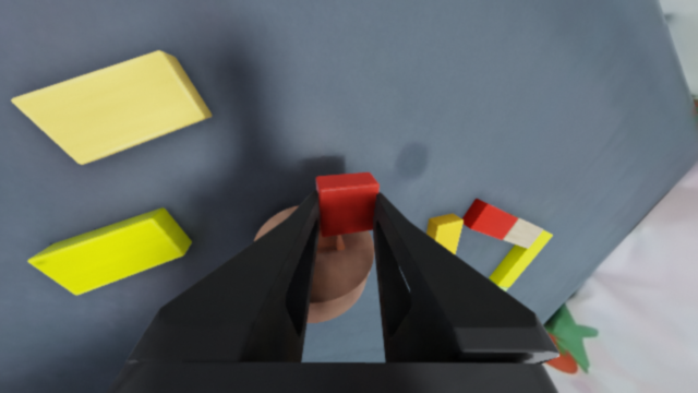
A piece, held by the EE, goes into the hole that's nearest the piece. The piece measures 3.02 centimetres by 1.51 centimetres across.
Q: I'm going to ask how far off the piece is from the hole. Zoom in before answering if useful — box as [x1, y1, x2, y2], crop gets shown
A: [260, 150, 440, 330]
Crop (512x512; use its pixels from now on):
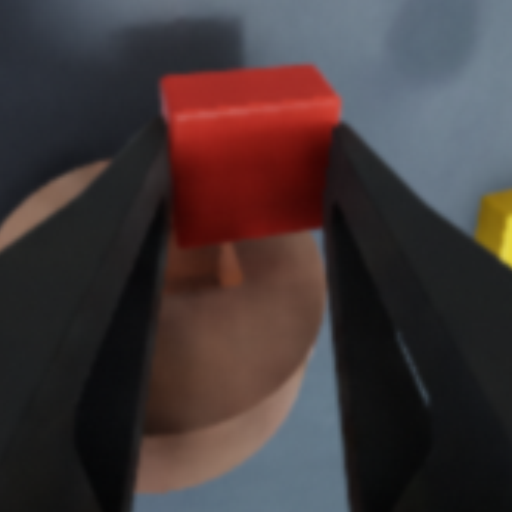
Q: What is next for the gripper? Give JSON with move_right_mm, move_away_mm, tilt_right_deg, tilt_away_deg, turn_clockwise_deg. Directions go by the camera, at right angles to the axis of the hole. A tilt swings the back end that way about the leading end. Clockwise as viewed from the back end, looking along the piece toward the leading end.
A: {"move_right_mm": -16.4, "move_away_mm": -2.1, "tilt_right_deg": 6, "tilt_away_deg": -6, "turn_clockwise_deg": -2}
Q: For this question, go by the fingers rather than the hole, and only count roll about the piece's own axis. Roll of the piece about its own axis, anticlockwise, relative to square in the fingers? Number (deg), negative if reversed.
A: 14
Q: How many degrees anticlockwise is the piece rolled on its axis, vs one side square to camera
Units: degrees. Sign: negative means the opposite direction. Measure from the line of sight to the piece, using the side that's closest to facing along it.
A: 15
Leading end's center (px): (245, 217)
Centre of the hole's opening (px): (161, 261)
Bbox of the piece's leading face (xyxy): [166, 186, 327, 253]
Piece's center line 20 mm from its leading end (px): (247, 134)
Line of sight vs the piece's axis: 50°
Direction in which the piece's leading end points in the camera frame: [-0.03, 0.85, 0.53]
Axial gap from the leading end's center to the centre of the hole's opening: 14.1 mm
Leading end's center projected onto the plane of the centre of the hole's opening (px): (237, 261)
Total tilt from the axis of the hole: 8°
